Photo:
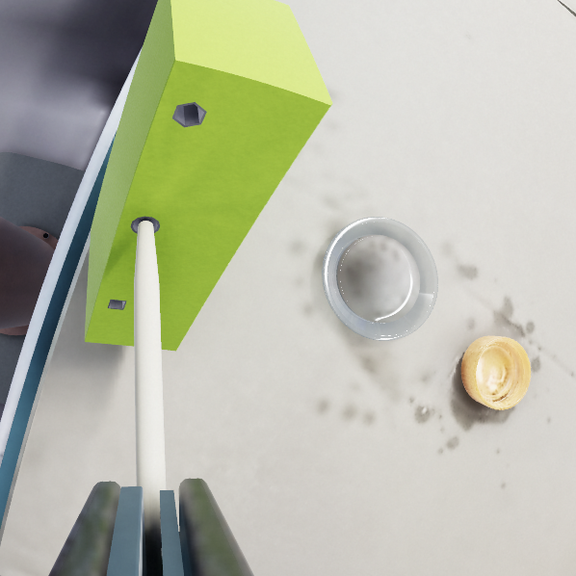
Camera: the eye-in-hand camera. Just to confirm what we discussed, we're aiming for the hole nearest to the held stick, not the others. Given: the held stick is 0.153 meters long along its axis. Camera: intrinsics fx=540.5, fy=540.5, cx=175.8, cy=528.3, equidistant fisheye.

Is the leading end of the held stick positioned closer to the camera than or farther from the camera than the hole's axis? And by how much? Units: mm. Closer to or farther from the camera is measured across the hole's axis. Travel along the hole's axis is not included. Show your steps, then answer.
Leading end at x=145, y=225, hole at x=145, y=226
Gap along the axis ≈ 3.5 mm
Pushed straight in, it lands at x=145, y=213
Its miss has a component of 12.1 px closer to the camera
Scale that way ≈ 2.97 px/mm
Offset = 12.1 / 2.97 = 4.1 mm
Answer: 4.1 mm closer
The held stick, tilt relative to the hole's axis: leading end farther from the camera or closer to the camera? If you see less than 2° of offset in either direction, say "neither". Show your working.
Leading end at x=145, y=225
50 mm back along its center line: x=149, y=423
If it were straight, that would be at x=147, y=434
The difference has a component of 10.3 px closer to the camera
At about 2.17 px/mm, that's 10.3 / 2.17 = 4.7 mm
Its back end leans asin(4.7 / 50) = 5° that way, so its leading end points farther from the camera
Answer: farther
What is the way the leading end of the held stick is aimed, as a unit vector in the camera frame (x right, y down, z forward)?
[-0.04, -0.96, 0.29]
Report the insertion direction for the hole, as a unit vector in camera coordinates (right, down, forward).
[-0.03, -0.98, 0.20]
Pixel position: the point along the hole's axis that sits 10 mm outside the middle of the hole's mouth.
x=145, y=258
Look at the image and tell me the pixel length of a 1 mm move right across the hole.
4.4
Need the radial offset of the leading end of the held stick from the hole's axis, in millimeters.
4.1
